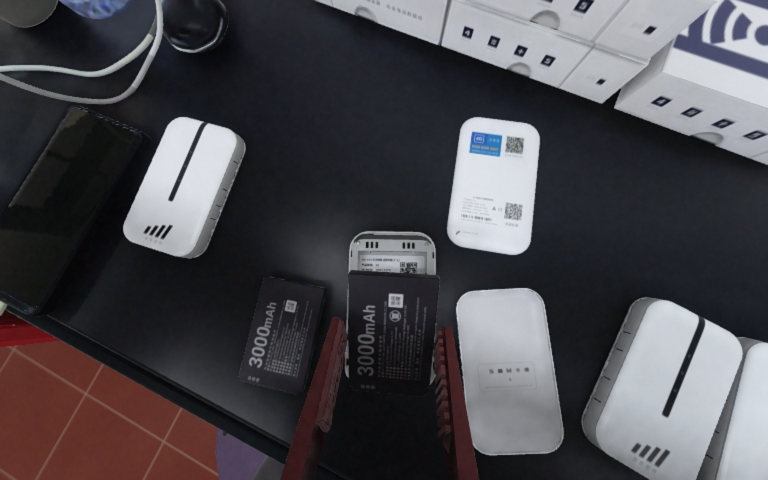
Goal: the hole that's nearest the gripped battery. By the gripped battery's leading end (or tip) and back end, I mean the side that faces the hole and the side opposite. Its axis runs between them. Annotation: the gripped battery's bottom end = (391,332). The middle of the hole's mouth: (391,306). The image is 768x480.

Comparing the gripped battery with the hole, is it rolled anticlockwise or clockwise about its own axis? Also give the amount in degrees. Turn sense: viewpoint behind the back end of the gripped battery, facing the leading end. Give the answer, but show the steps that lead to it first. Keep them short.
Across its leading end, its midline runs from (350,328) to (432,335)
Matched to the hole, that would run from (350,330) to (433,333)
So it's rolled about 2° clockwise
Answer: clockwise, 2°

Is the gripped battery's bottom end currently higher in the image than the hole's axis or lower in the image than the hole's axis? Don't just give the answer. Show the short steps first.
Leading end at (391,332), hole at (391,306)
Gap along the axis ≈ 24.0 mm
Pushed straight in, it lands at (391,323)
Its miss has a component of 16.8 px toward the bottom of the picture
Scale that way ≈ 1.5 px/mm
Offset = 16.8 / 1.5 = 11.2 mm
Answer: lower

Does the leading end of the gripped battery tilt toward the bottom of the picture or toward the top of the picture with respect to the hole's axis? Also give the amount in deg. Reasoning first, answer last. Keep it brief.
Leading end at (391,332)
10 mm back along its center line: (390,343)
If it were straight, that would be at (390,336)
The difference has a component of 7.2 px toward the bottom of the picture
At about 1.93 px/mm, that's 7.2 / 1.93 = 3.7 mm
Its back end leans asin(3.7 / 10) = 22° that way, so its leading end points toward the top of the picture
Answer: up, 22°

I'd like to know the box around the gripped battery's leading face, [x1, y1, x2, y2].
[350, 269, 438, 388]

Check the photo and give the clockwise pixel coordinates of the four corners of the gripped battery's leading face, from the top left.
(350,269), (438,274), (427,388), (350,381)

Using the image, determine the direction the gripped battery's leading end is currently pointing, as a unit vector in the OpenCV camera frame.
[0.07, -0.24, 0.97]

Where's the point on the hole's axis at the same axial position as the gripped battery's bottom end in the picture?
(390,312)
